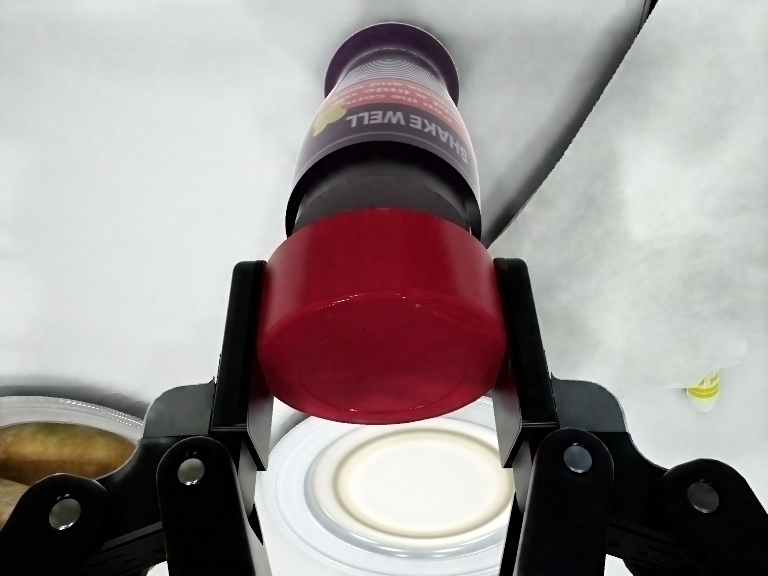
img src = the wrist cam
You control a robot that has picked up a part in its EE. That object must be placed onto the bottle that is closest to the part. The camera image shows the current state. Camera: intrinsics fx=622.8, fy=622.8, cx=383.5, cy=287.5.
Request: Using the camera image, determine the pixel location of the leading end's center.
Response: (379, 289)
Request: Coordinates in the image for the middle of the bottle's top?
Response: (381, 259)
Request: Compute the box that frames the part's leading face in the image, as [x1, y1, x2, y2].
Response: [262, 207, 495, 350]
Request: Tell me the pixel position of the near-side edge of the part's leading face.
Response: (387, 206)
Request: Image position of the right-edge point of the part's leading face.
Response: (493, 289)
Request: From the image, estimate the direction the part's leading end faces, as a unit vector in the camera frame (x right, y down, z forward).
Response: [-0.03, -0.79, 0.61]
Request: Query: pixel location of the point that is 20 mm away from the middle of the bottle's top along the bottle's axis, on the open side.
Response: (377, 315)
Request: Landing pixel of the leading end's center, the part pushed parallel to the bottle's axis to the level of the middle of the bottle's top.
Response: (381, 260)
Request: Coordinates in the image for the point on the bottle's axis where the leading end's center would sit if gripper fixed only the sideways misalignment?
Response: (379, 288)
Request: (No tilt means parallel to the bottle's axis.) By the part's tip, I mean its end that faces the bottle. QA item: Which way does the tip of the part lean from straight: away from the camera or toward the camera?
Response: The tip leans 15° toward the camera.
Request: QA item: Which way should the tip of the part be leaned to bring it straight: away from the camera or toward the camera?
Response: The tip should be leaned 15° away from the camera.
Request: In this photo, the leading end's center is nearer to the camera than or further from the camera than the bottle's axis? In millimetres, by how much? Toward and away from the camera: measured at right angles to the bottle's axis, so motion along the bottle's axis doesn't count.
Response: Further, 0.3 mm
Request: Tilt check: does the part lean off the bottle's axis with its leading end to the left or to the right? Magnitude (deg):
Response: Left, 5°
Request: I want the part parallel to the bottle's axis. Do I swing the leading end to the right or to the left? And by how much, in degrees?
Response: Right, 5°
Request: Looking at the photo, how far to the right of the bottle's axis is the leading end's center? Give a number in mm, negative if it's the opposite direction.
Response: 0.0
